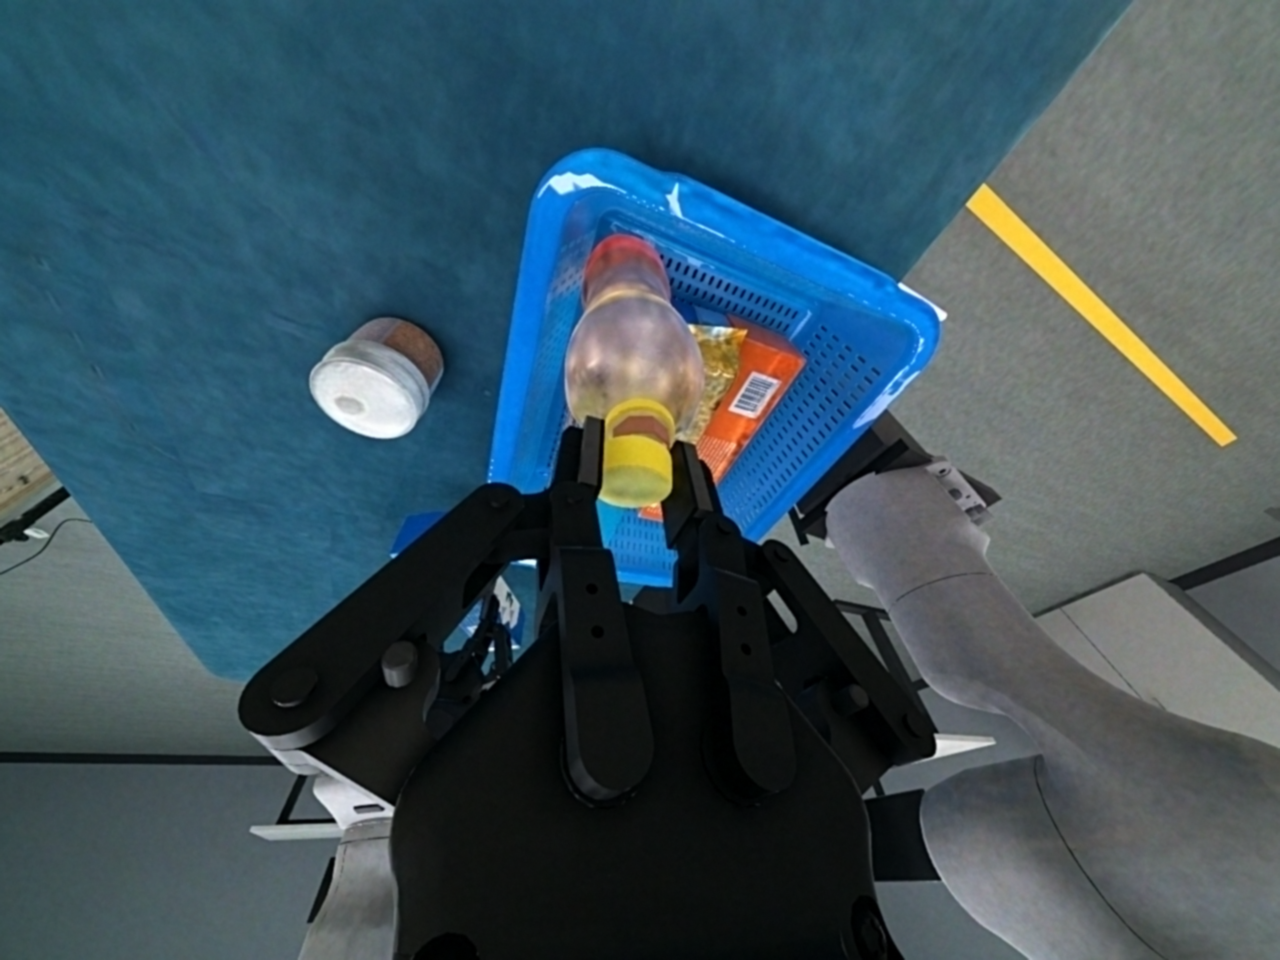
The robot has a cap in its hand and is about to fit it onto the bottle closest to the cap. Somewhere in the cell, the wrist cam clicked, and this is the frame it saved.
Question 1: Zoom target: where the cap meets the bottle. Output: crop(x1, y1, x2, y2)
crop(540, 370, 690, 520)
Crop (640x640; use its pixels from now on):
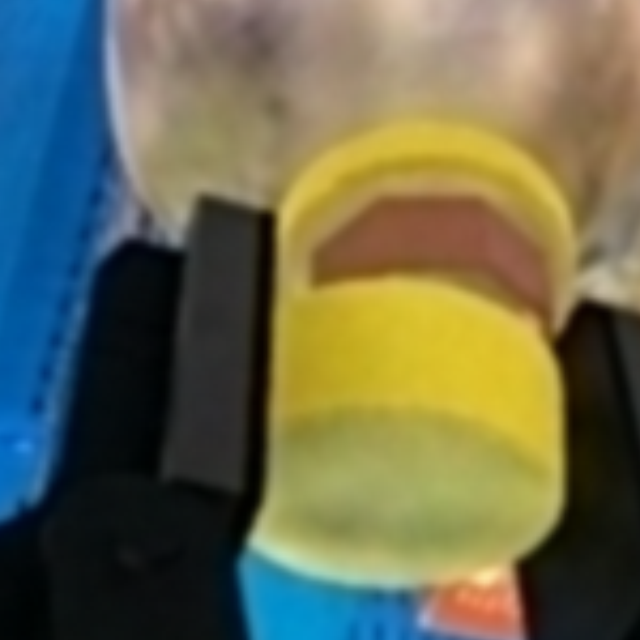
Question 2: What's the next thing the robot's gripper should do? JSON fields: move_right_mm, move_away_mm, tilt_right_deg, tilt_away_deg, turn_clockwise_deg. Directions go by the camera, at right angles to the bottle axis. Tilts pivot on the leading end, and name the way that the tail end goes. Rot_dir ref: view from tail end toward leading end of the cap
{"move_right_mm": 3.6, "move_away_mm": 3.7, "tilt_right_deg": 5, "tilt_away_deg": -13, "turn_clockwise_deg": 0}
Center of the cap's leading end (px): (393, 377)
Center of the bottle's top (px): (431, 356)
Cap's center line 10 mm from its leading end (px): (390, 472)
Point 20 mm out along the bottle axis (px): (446, 511)
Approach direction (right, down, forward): [-0.06, -0.70, 0.71]
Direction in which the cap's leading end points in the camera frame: [0.02, -0.84, 0.54]
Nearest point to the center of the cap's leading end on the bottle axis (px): (436, 405)
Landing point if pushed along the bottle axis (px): (390, 329)
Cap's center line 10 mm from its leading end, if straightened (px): (399, 455)
